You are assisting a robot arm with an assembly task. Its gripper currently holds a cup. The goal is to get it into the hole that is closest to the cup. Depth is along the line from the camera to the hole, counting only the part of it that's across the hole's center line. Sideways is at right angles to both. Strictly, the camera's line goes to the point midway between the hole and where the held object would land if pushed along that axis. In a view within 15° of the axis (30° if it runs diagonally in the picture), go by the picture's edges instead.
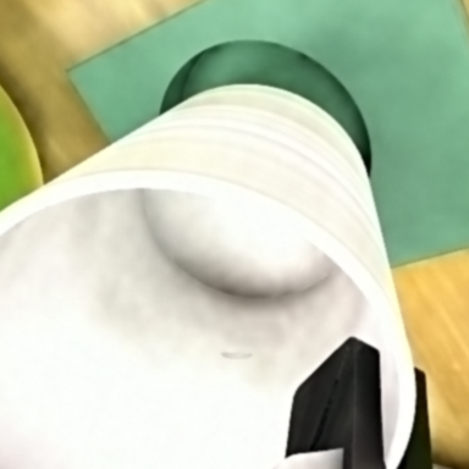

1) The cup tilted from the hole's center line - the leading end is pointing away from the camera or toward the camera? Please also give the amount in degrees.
12 deg away
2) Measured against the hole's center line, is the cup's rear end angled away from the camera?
No
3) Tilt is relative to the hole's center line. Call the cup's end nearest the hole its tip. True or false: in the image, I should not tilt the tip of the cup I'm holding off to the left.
True
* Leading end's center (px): x=254, y=200
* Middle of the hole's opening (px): x=261, y=152
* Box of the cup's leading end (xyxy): [138, 83, 370, 301]
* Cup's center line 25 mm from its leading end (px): x=239, y=239
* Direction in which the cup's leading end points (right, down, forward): [0.03, -0.39, 0.92]
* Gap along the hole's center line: 23 mm
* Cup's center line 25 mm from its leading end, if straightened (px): x=220, y=248
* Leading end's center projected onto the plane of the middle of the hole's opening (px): x=278, y=165
